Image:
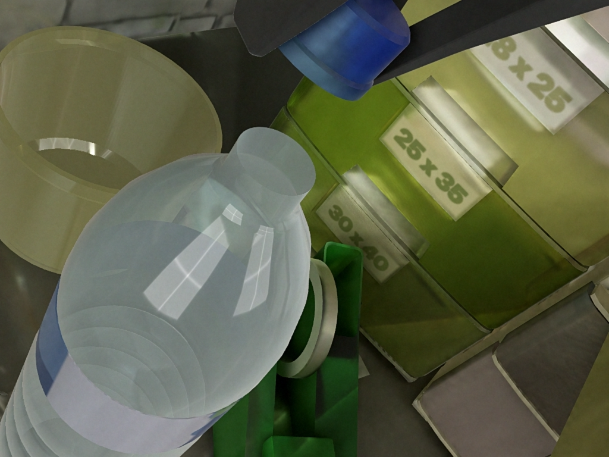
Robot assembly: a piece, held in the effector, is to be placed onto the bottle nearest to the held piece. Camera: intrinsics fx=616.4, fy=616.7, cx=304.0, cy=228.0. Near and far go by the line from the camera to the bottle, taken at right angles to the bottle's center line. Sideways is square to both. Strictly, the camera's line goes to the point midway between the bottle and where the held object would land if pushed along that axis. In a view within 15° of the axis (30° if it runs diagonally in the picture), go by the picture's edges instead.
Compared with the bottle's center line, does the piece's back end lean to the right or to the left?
right
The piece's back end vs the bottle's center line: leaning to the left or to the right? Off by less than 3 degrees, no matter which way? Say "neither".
right
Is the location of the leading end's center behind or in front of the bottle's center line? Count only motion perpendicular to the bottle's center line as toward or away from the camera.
behind
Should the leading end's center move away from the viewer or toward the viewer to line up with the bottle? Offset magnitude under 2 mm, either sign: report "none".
toward
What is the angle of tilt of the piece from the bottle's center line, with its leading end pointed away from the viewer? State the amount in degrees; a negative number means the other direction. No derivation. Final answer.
-10
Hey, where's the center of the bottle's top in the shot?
x=277, y=160
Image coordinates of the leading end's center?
x=313, y=49
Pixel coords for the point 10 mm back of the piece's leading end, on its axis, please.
x=338, y=20
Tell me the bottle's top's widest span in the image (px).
89
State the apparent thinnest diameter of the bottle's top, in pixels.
56
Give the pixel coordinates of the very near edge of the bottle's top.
x=261, y=185
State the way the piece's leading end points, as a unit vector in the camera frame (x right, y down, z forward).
[-0.63, 0.57, 0.52]
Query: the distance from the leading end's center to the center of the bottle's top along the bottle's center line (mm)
33.4
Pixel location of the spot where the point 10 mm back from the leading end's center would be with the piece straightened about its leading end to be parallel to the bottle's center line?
x=332, y=19
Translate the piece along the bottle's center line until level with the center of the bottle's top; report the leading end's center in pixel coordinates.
x=259, y=134
